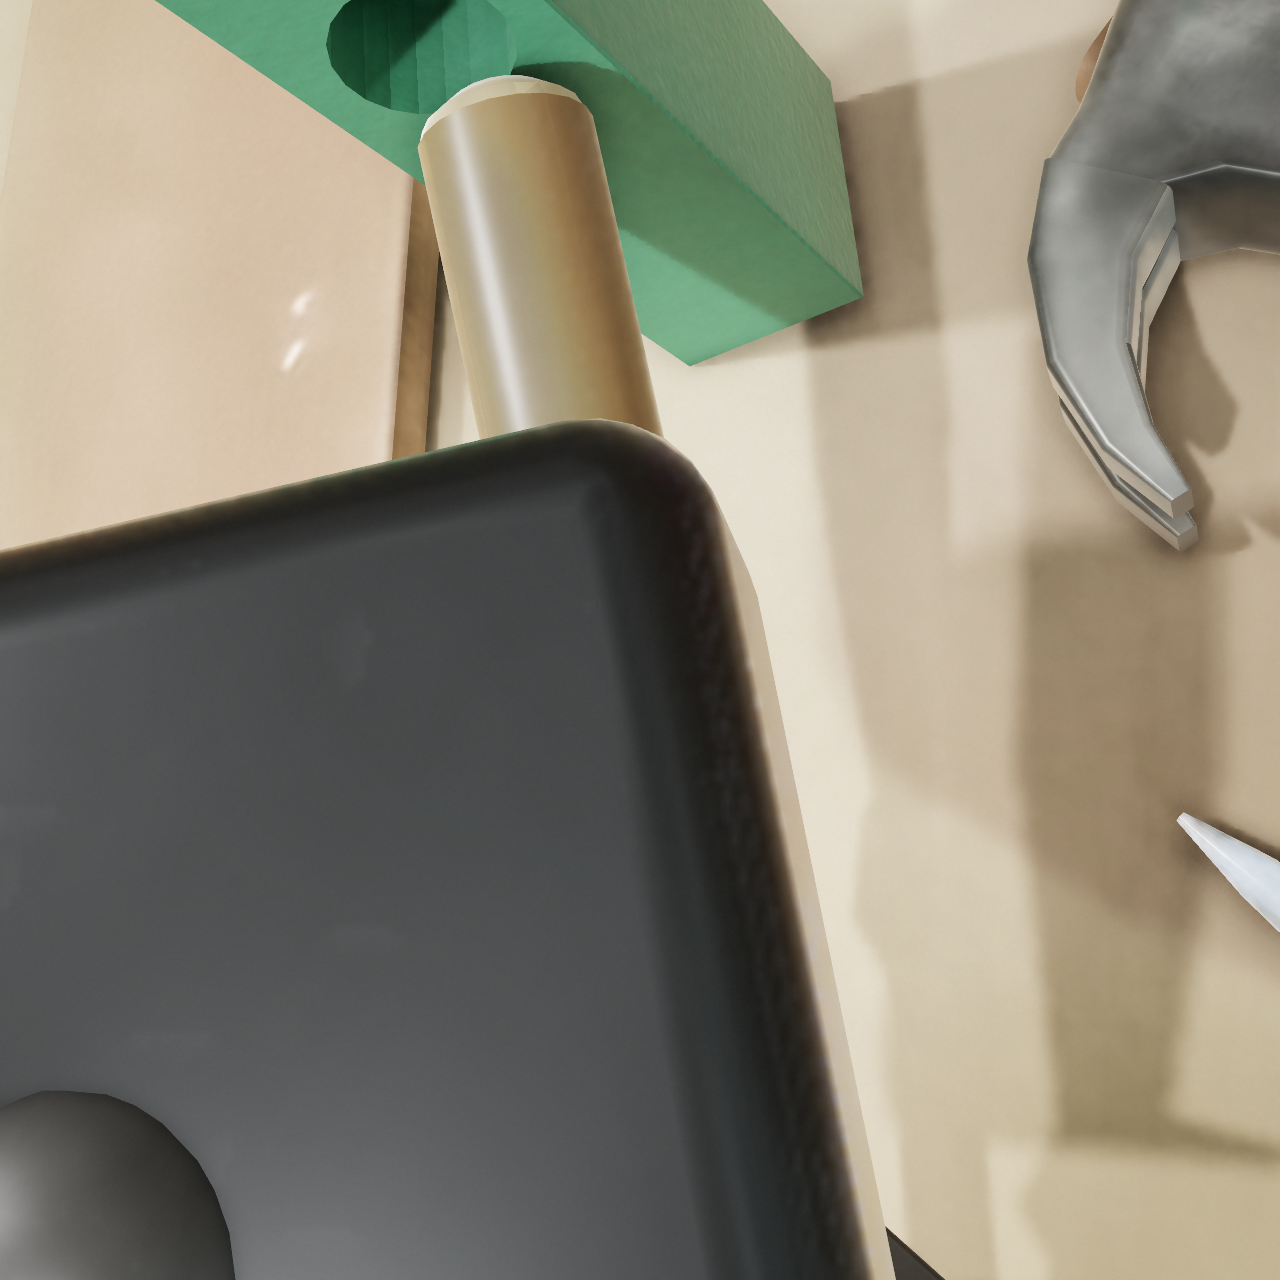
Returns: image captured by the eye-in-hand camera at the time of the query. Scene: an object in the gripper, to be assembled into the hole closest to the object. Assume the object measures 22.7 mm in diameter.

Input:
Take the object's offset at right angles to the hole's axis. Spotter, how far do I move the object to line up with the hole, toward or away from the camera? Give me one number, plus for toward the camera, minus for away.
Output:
+5 mm
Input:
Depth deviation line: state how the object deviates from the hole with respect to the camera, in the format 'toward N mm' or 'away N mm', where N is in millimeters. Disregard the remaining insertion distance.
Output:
away 5 mm
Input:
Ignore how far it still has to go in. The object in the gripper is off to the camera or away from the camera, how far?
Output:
Away from the camera, 5 mm.
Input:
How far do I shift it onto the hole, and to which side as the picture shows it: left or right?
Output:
9 mm to the left
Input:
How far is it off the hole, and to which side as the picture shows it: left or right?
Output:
9 mm to the right
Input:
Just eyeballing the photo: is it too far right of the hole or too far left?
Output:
It's too far right.
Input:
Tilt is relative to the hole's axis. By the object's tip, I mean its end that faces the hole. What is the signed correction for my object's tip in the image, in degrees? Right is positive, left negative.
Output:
9°
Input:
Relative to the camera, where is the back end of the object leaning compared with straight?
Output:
Away from the camera
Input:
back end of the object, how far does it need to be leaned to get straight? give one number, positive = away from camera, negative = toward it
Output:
-13°
